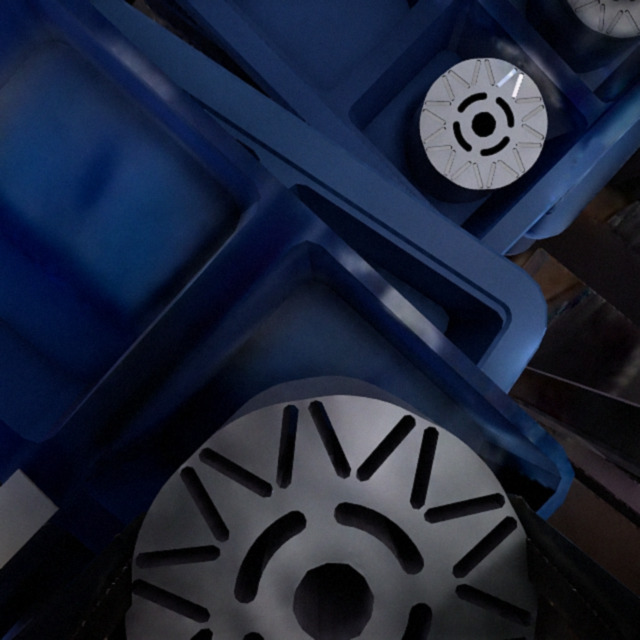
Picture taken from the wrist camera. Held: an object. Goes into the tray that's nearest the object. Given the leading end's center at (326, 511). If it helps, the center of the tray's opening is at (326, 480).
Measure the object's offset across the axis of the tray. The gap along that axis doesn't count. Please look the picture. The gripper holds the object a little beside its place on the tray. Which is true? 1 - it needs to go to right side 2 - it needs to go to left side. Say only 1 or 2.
1

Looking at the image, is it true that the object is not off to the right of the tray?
Yes

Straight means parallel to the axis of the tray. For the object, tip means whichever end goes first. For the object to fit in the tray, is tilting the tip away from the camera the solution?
No

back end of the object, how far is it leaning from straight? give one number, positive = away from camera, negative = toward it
-6°

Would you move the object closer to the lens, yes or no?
Yes

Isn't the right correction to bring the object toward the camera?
Yes

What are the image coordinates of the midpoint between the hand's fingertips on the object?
(328, 522)

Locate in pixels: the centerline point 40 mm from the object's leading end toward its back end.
(333, 601)

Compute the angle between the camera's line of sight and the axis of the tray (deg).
24 degrees

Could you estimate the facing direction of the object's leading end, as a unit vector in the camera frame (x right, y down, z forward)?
[-0.02, 0.04, 1.00]

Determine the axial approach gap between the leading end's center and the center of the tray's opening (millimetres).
10.2 mm

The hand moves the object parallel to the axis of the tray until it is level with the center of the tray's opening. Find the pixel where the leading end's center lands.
(325, 494)
